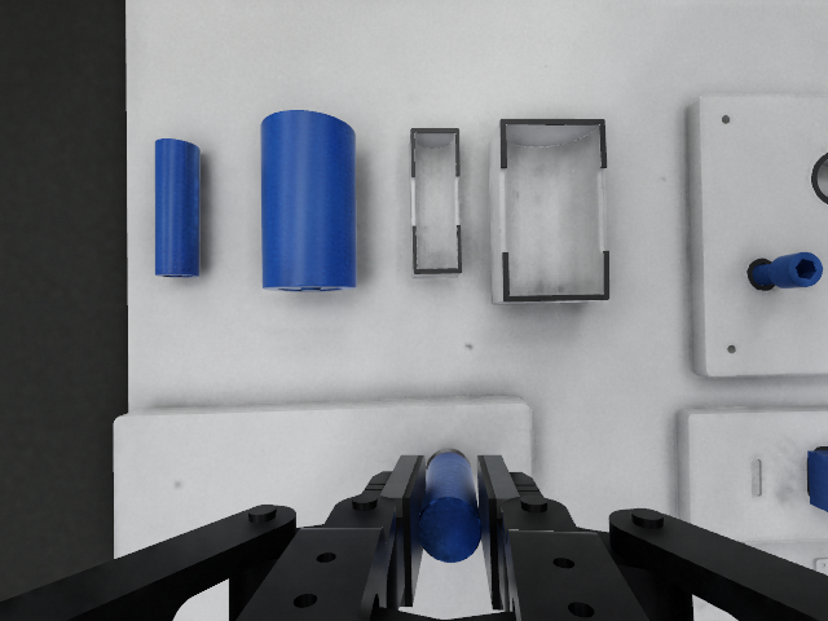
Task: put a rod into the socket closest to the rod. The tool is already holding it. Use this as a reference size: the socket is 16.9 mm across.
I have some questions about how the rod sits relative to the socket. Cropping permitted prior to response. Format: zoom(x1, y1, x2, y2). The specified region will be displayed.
zoom(370, 440, 550, 620)
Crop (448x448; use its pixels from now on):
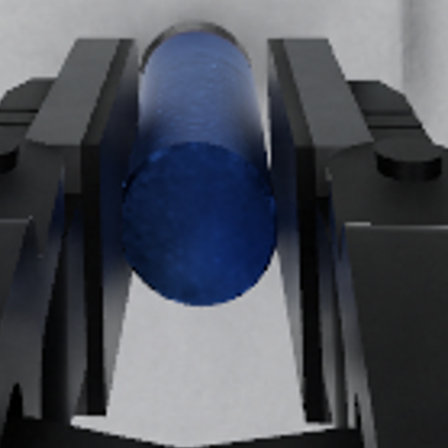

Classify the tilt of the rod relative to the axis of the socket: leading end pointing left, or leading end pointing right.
Right

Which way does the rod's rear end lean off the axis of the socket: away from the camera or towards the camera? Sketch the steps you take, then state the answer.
Leading end at (198, 84)
50 mm back along its center line: (195, 221)
If it were straight, that would be at (262, 268)
The difference has a component of 63.5 px towards the camera
At about 10.13 px/mm, that's 63.5 / 10.13 = 6.3 mm
Its rear end leans asin(6.3 / 50) = 7° that way, so its leading end points away from the camera
Answer: Towards
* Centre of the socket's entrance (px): (194, 80)
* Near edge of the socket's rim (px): (176, 25)
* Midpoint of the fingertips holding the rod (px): (203, 147)
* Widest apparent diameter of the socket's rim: 117 px
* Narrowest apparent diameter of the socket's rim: 112 px
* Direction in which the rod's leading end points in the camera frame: [0.09, 0.10, 0.99]
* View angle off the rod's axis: 15°
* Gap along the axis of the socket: 3.9 mm
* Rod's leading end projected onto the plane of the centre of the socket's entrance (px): (195, 75)
